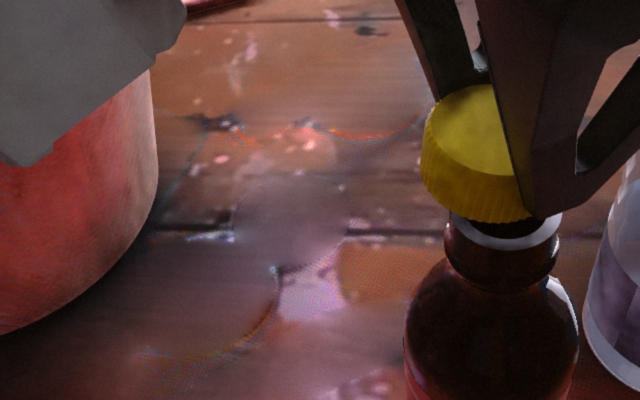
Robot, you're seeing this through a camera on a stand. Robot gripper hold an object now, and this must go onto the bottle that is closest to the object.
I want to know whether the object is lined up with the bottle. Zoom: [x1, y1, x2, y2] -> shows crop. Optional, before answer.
[370, 80, 640, 350]
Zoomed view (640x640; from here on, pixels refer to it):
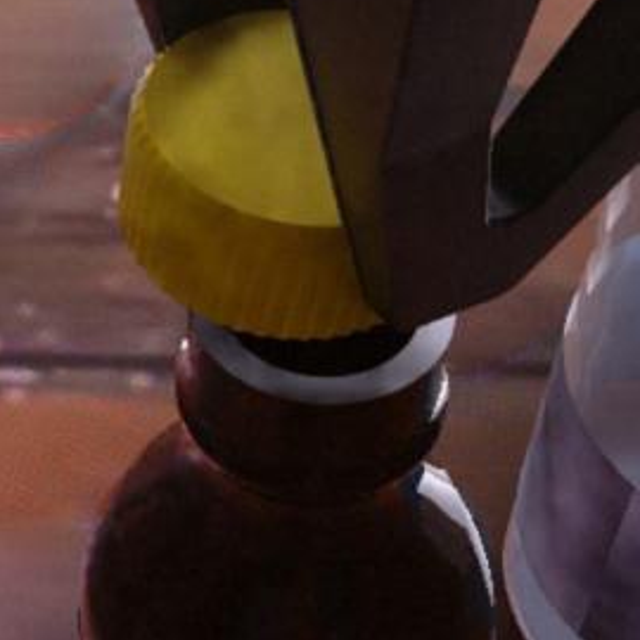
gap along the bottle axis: 4.4 mm
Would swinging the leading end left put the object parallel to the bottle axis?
no
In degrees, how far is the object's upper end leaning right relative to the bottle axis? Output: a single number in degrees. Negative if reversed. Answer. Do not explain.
5
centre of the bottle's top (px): (319, 298)
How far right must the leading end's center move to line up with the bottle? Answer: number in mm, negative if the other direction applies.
4.6
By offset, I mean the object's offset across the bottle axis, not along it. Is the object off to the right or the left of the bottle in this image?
The left
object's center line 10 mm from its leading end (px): (295, 143)
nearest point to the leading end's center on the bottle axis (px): (322, 269)
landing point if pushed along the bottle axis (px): (275, 247)
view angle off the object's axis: 45°
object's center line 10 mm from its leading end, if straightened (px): (284, 145)
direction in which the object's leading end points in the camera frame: [0.01, 0.66, 0.75]
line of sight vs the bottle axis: 40°
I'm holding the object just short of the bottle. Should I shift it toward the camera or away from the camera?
I should shift it toward the camera.
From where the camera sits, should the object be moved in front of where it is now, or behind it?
in front
